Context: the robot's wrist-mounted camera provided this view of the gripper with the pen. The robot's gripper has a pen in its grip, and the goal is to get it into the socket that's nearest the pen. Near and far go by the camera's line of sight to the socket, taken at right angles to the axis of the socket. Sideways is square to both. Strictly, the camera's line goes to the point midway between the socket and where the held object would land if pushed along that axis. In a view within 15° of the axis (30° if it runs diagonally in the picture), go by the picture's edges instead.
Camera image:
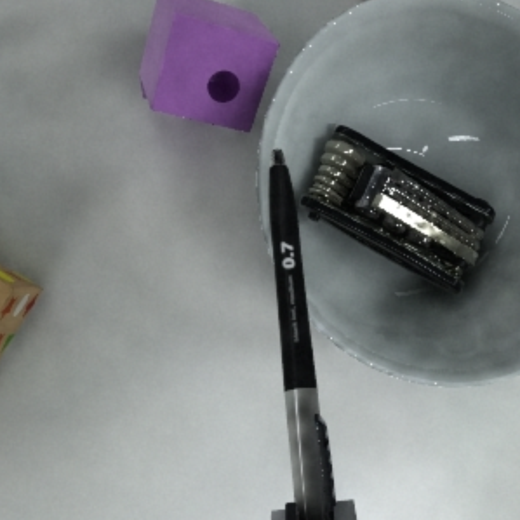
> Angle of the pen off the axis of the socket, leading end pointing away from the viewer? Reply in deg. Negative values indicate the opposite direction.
-25
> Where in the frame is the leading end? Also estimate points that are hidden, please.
(276, 150)
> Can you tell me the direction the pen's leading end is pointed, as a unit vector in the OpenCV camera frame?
[-0.10, -0.93, 0.34]
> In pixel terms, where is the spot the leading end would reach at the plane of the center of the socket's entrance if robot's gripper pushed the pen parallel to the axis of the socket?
(236, 83)
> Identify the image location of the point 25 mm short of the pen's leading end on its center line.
(283, 221)
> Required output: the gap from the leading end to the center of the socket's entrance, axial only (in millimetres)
57 mm
